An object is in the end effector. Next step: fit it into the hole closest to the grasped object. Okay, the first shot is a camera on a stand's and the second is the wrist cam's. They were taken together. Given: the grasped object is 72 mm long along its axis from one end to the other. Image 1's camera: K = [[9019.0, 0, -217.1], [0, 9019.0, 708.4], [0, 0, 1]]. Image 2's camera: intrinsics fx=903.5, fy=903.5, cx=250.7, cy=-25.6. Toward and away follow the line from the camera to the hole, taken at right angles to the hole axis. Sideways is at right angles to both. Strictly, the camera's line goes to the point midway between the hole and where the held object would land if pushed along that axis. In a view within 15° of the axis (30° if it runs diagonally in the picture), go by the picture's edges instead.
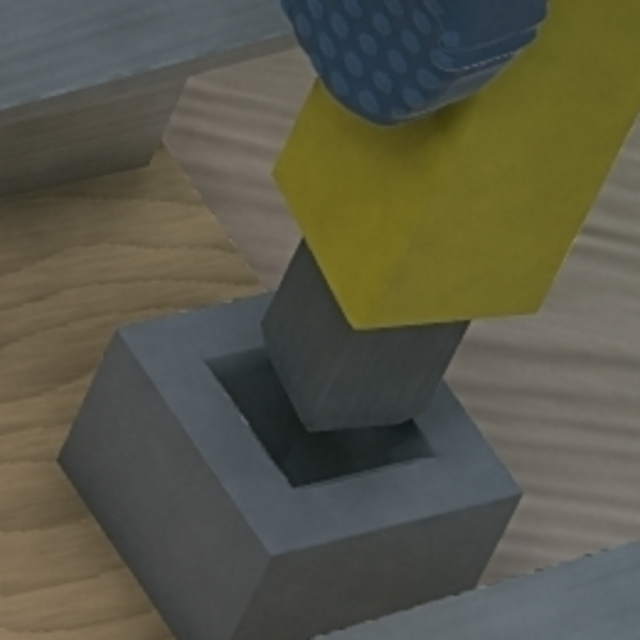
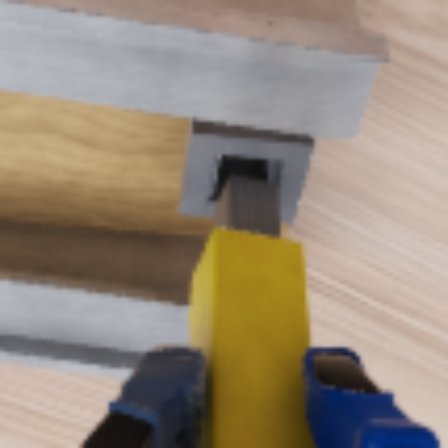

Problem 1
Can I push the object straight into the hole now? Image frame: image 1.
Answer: No. Twist the object 8 deg anticlockwise, as seen from its tail end. Then slide it straight in.
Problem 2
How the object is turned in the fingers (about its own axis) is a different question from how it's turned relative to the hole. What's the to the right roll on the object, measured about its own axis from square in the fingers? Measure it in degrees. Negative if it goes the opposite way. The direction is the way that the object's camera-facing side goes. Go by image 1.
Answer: -14
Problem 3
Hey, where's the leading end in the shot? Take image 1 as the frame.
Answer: (332, 388)
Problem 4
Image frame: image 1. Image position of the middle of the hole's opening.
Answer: (320, 408)
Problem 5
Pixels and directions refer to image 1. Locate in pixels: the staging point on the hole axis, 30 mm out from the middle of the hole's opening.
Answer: (431, 178)
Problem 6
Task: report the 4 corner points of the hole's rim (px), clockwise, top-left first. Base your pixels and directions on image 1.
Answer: (209, 363), (345, 331), (431, 453), (294, 487)
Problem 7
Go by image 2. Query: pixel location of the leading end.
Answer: (245, 191)
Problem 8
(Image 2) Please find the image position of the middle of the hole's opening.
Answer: (245, 181)
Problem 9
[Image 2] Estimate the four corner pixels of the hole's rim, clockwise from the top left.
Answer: (217, 156), (282, 162), (271, 205), (208, 199)
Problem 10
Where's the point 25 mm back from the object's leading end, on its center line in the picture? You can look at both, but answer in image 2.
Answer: (247, 285)
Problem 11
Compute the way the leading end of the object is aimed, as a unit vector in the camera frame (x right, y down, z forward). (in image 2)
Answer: [-0.02, -0.59, 0.81]
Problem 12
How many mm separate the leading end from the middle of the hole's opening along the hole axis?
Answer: 2.8 mm
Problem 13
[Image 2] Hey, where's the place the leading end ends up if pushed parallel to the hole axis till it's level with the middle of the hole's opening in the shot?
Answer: (245, 182)
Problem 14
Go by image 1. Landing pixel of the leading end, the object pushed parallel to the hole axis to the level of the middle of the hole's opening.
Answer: (322, 409)
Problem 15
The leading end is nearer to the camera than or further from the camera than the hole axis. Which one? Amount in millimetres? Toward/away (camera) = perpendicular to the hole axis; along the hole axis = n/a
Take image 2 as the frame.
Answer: 0.2 mm further
